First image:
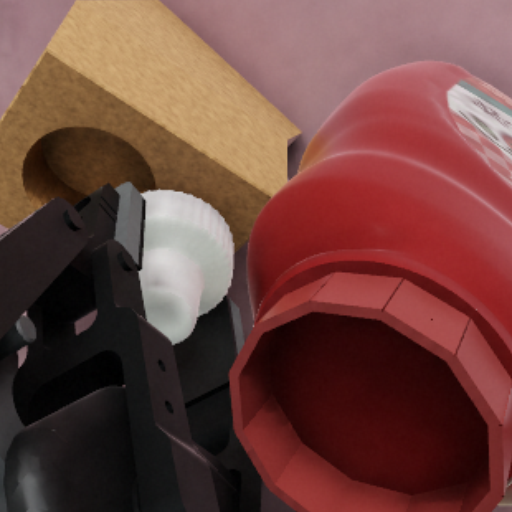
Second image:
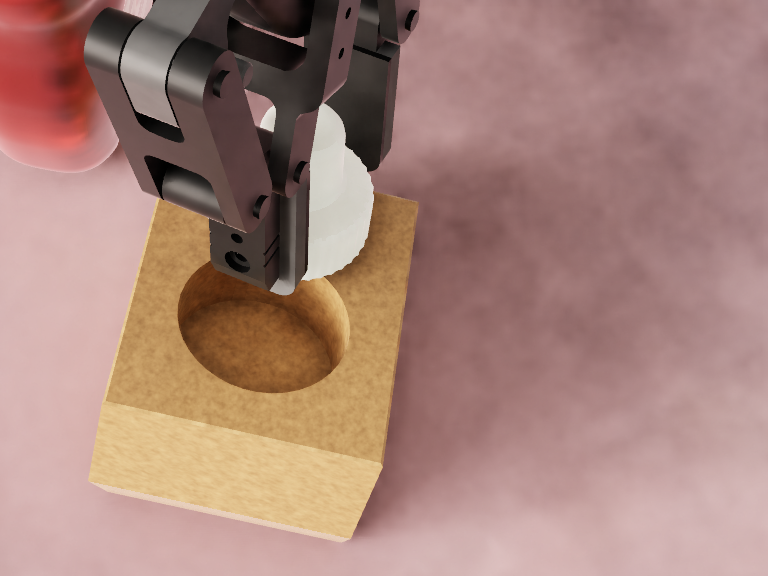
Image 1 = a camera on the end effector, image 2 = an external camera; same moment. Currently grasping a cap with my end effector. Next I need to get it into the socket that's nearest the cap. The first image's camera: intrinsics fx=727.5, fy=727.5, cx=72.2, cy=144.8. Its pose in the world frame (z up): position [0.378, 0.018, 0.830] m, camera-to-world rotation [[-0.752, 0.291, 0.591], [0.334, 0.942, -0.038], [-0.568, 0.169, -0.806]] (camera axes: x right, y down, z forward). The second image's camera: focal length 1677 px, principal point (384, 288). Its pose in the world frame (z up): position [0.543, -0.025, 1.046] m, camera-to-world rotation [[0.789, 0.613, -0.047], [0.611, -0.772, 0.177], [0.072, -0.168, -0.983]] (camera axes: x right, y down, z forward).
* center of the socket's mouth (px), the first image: (87, 185)
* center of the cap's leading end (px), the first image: (166, 243)
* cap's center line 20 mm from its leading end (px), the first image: (161, 286)
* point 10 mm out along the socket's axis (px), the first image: (80, 205)
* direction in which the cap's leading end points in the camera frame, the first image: [0.18, -0.49, 0.85]
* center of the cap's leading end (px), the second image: (288, 220)
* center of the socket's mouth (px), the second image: (264, 319)
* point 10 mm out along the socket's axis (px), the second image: (271, 294)
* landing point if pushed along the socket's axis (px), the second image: (286, 226)
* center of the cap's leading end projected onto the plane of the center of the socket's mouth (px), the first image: (167, 238)
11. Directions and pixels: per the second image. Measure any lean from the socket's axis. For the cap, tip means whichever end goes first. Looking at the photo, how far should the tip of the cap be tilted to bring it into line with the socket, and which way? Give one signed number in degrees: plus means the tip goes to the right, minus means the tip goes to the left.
-5°
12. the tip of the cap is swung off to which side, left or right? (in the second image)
right
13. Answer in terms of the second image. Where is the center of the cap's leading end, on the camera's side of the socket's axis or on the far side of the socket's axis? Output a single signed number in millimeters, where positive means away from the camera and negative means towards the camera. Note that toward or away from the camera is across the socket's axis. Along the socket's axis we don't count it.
30
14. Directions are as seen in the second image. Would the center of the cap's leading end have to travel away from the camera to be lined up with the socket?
no
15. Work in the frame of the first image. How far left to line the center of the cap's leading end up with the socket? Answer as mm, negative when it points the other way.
27
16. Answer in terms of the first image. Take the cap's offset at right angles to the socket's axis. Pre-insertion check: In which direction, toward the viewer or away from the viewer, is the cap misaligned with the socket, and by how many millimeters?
Away from the viewer, 11 mm
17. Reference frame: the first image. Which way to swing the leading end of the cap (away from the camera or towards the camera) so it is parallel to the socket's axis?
towards
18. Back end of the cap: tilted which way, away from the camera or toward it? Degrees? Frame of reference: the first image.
Toward the camera, 4°
